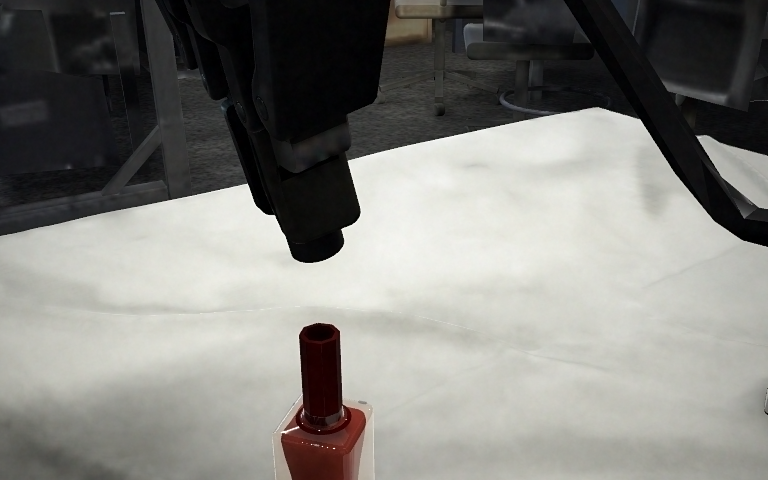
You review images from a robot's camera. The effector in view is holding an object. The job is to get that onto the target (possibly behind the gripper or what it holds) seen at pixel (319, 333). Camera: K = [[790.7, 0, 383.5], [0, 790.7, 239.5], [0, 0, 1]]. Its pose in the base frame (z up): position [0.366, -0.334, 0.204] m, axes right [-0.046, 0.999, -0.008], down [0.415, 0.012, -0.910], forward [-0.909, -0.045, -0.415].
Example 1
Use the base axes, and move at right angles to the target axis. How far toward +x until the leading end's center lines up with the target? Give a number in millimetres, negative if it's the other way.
8.3

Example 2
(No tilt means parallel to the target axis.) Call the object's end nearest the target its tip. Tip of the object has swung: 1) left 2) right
2

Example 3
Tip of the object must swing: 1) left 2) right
1

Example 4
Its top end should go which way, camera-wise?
Away from the camera.

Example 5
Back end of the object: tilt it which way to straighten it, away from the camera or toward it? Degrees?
Away from the camera, 7°

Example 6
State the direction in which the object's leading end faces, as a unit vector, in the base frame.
[-0.15, 0.19, -0.97]

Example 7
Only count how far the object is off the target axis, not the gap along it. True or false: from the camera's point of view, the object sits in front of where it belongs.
False

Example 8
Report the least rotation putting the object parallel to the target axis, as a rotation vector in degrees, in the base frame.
[-11, -9, 0]
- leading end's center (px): (318, 247)
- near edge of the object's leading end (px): (319, 262)
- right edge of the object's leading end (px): (344, 241)
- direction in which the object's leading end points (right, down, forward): [0.20, 0.82, 0.53]
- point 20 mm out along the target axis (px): (316, 275)
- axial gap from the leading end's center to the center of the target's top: 25.6 mm
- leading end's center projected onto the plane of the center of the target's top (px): (321, 319)
